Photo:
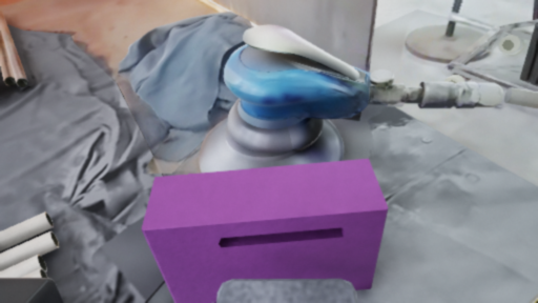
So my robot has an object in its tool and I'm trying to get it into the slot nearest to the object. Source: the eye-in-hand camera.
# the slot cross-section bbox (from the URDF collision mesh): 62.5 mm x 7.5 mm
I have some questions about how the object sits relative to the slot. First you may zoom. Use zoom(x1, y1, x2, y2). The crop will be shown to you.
zoom(150, 63, 390, 303)
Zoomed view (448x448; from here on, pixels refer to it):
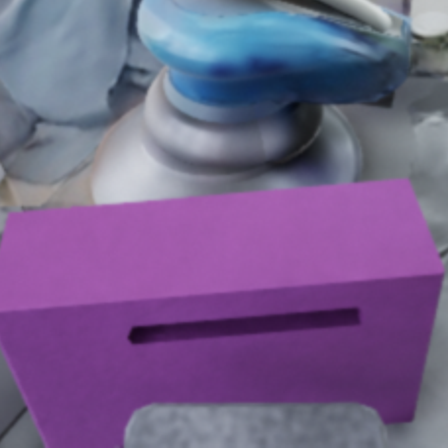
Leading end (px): (254, 402)
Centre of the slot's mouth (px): (246, 325)
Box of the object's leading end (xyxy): [138, 398, 372, 406]
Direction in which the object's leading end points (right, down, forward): [0.01, -0.77, 0.63]
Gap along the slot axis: 22.2 mm
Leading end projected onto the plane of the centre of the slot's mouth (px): (246, 325)
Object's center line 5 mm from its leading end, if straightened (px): (256, 422)
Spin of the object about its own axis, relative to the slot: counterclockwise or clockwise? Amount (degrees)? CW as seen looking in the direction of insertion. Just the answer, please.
1° clockwise
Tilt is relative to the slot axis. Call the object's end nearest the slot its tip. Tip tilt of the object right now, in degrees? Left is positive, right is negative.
-5°
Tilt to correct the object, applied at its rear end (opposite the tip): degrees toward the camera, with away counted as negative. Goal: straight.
10°
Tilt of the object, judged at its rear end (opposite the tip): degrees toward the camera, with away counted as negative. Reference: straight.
-10°
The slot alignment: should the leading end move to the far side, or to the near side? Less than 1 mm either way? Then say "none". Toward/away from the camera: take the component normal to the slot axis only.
none
